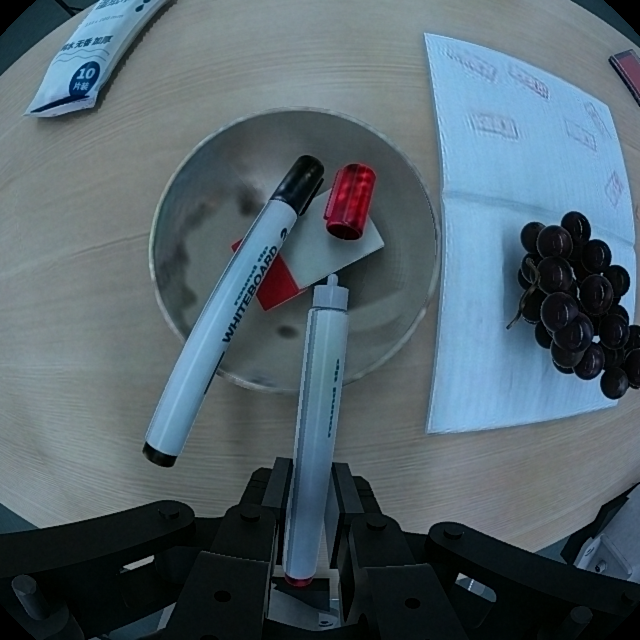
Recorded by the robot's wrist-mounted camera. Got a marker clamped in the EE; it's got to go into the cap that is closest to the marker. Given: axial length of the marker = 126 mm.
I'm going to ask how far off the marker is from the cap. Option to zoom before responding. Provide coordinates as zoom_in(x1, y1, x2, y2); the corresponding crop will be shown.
zoom_in(230, 130, 480, 380)
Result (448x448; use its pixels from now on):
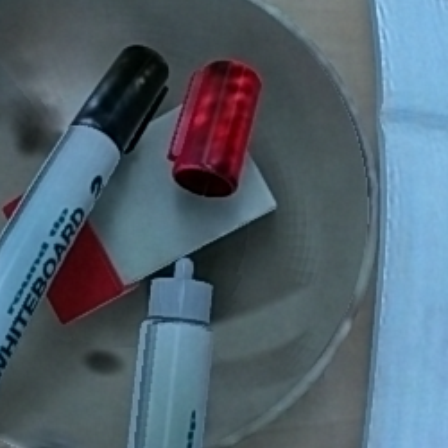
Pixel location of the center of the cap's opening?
(203, 184)
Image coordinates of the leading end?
(185, 257)
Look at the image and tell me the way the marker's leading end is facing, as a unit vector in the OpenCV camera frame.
[0.11, -0.99, 0.05]
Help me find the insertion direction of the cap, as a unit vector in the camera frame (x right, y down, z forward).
[0.26, -0.96, 0.13]
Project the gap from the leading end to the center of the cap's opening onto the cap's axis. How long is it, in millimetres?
20.5 mm
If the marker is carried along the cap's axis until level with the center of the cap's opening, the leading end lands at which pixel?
(209, 163)
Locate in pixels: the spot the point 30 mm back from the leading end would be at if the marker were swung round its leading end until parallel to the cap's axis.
(143, 413)
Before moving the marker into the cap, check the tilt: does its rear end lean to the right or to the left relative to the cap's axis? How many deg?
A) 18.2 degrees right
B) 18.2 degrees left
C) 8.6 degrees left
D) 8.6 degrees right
D
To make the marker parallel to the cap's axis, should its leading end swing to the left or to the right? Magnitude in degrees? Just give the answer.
Right, 8.6 degrees
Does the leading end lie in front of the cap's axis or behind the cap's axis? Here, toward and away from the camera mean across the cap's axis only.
In front
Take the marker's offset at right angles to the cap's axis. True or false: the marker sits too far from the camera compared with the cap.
False
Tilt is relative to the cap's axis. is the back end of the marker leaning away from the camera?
yes
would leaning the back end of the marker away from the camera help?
no
